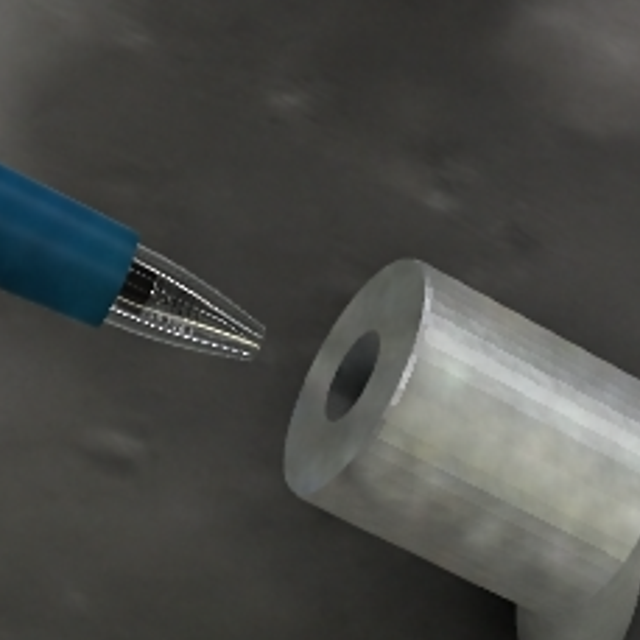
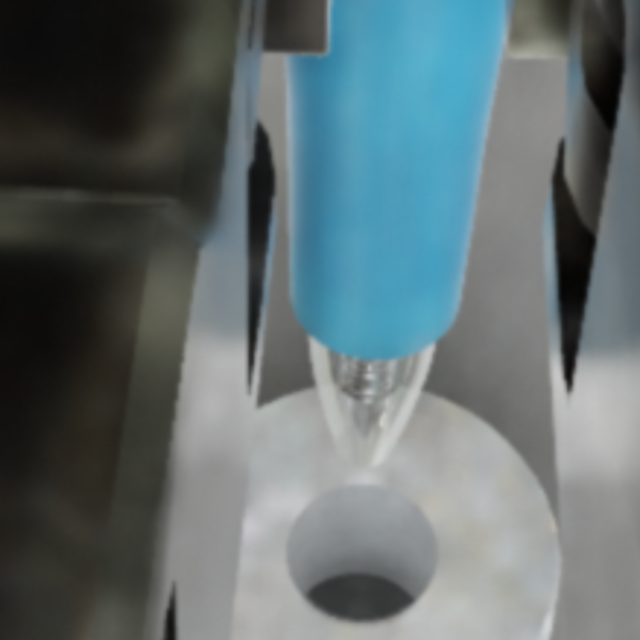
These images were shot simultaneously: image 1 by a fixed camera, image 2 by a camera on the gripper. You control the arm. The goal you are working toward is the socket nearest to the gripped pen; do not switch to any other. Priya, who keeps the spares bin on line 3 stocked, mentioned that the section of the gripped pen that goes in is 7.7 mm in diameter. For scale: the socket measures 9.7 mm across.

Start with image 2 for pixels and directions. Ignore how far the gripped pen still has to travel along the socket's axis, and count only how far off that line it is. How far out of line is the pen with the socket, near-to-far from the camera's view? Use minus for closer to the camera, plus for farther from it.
+2.5 mm
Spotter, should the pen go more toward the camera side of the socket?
Yes
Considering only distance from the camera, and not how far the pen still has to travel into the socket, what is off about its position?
It is too far from the camera
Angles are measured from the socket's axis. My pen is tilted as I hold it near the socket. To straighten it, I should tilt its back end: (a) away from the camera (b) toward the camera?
b
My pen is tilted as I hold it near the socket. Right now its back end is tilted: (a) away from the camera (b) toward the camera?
a
